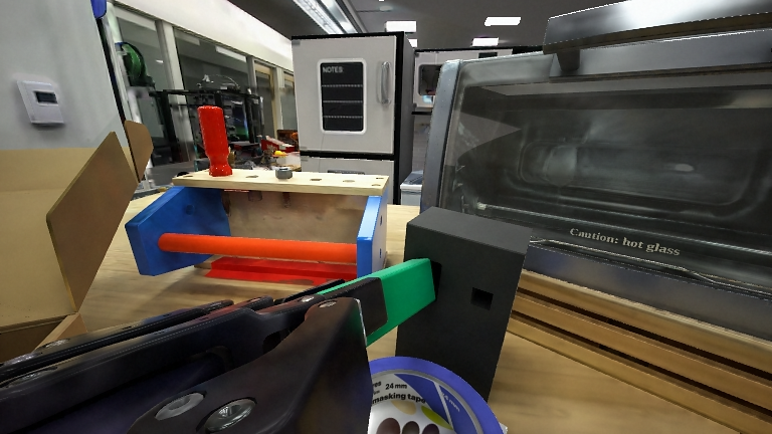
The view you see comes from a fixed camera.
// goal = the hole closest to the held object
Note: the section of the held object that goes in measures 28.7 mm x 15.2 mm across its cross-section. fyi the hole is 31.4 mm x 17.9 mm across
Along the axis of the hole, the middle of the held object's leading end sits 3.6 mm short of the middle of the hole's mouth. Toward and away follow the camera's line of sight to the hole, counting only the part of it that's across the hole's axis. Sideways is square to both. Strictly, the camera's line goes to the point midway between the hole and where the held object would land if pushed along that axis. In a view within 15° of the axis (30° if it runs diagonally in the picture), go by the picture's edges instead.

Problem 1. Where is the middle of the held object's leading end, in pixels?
(423,279)
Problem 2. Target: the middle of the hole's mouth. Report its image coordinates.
(427,279)
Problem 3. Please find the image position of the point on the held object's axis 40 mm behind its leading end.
(391,295)
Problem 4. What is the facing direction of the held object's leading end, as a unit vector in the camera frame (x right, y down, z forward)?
[0.56, -0.05, 0.83]
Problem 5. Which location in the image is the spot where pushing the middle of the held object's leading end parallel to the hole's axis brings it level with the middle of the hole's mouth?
(425,277)
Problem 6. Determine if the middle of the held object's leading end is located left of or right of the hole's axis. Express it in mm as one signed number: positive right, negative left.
-2.3
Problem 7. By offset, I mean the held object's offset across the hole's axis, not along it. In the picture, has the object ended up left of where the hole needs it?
Yes
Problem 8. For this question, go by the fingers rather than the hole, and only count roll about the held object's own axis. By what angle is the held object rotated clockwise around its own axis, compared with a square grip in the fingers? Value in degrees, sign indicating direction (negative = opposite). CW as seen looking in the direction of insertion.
2
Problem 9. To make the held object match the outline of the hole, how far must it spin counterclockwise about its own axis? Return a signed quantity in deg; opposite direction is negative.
-21
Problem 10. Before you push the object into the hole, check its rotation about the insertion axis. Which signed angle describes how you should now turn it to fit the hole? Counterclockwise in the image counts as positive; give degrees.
-21°
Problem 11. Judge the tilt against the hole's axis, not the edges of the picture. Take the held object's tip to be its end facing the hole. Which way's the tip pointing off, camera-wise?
Away from the camera.
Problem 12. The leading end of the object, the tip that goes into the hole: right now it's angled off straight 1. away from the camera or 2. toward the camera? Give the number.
1
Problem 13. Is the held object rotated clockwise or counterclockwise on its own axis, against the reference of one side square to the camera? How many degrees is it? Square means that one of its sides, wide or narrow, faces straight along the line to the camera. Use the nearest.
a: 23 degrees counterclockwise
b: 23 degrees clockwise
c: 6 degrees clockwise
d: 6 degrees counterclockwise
b
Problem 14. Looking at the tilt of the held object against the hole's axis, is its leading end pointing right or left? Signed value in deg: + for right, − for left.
10
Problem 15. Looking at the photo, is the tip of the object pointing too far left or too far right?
It's pointing too far right.
